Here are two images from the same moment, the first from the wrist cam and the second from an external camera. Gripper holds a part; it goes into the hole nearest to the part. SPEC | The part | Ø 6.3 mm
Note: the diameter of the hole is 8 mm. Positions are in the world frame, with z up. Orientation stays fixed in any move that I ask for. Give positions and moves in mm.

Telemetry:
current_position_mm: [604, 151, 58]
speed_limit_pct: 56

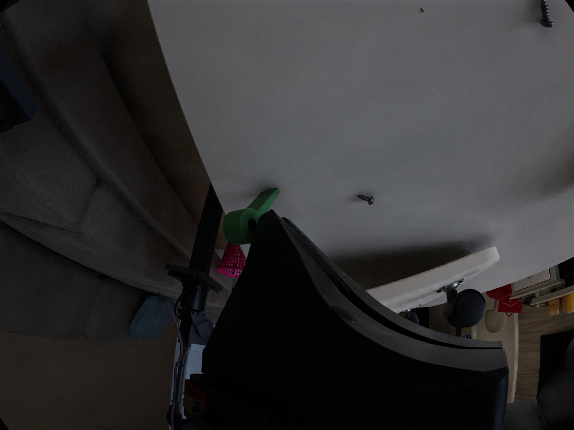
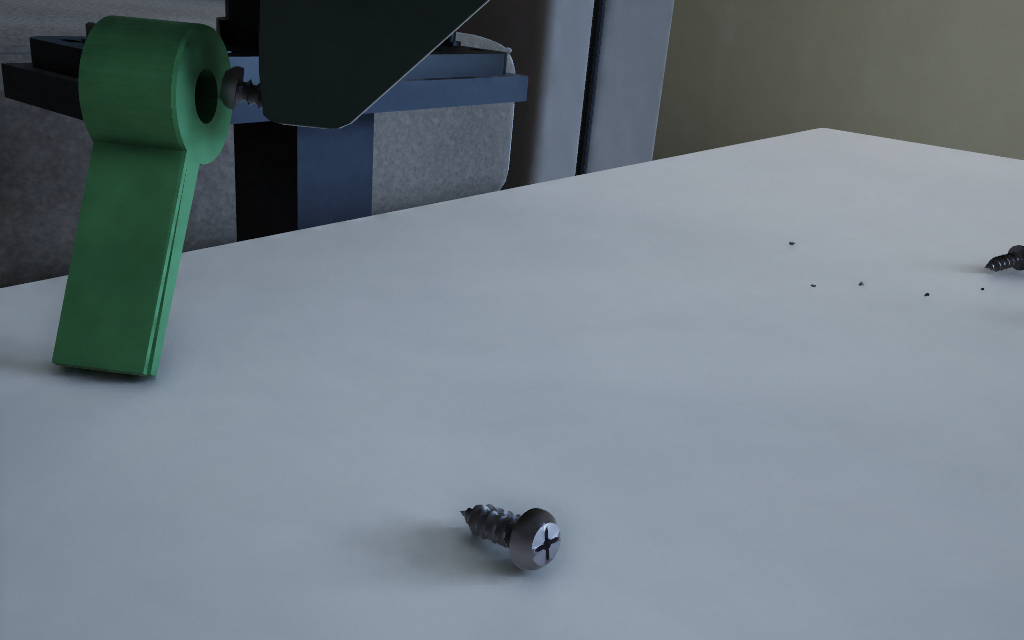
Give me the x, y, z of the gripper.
[604, 151, 58]
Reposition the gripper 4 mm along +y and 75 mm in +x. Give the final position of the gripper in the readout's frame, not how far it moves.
[679, 155, 58]
